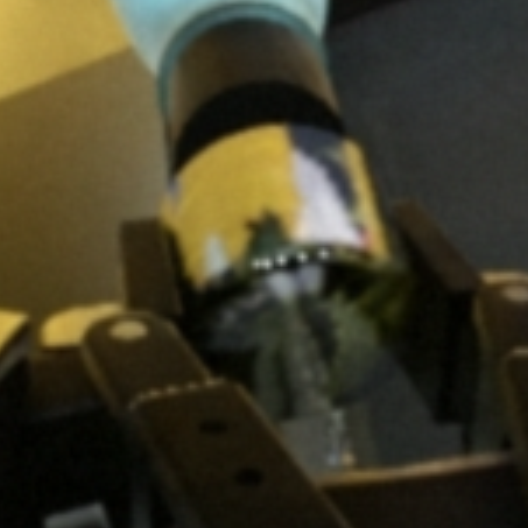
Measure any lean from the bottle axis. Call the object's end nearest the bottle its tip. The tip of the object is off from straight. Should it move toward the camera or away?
away

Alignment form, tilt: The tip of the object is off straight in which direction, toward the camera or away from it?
The tip is off straight by 6° toward the camera.

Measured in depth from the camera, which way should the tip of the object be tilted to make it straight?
Away from the camera

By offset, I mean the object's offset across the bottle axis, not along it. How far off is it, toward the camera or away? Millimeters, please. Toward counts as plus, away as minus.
+2 mm

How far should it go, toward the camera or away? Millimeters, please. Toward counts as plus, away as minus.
-2 mm
